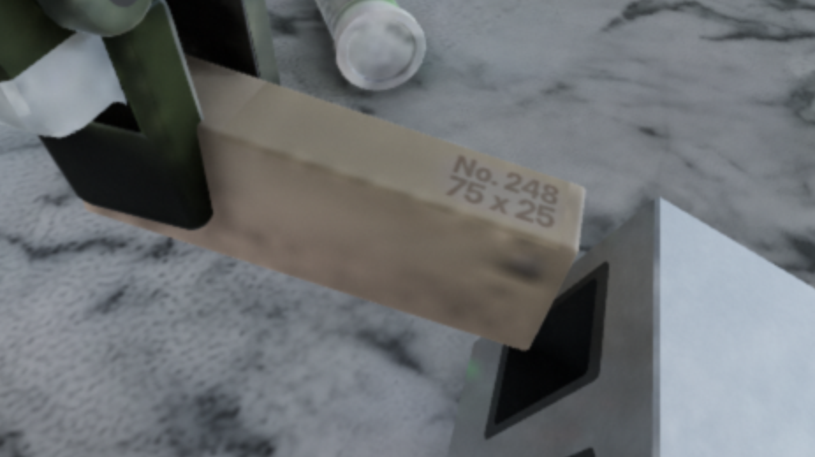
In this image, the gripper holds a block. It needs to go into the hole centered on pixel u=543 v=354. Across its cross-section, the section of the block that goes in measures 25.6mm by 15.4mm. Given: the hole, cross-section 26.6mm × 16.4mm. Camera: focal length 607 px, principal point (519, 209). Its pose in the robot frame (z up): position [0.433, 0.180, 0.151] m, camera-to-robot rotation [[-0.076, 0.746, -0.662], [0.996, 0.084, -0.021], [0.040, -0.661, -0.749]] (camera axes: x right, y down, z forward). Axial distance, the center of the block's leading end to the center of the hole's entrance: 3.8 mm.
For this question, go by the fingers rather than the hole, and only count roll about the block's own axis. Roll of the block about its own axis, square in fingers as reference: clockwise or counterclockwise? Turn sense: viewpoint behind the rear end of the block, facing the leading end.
Counterclockwise
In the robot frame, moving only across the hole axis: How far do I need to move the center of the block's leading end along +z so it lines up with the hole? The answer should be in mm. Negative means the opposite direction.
-6.3
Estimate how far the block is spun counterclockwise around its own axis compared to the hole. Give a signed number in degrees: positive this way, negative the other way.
+7
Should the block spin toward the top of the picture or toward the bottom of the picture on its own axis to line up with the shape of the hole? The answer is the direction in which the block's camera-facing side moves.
Down
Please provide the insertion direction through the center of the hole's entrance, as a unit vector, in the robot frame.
[0.08, 0.87, -0.48]
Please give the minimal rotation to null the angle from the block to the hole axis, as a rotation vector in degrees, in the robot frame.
[-16, 2, 1]
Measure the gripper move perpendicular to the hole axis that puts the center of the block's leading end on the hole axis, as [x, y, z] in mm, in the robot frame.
[10.0, -4.4, -6.3]
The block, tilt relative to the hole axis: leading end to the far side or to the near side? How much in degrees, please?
14 deg to the near side
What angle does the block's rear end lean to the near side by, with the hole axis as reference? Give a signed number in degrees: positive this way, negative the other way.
-14
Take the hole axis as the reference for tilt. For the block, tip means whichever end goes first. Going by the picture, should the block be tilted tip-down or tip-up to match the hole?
tip-down
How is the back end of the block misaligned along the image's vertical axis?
Tilted down
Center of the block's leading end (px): (556, 271)
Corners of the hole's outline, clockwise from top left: (509, 340), (597, 275), (589, 372), (493, 426)
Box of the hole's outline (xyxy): [493, 275, 597, 426]
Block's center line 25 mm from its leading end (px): (406, 224)
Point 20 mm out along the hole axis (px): (431, 302)
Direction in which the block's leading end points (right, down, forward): [0.95, 0.31, 0.07]
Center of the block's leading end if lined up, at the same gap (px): (523, 344)
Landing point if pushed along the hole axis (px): (576, 281)
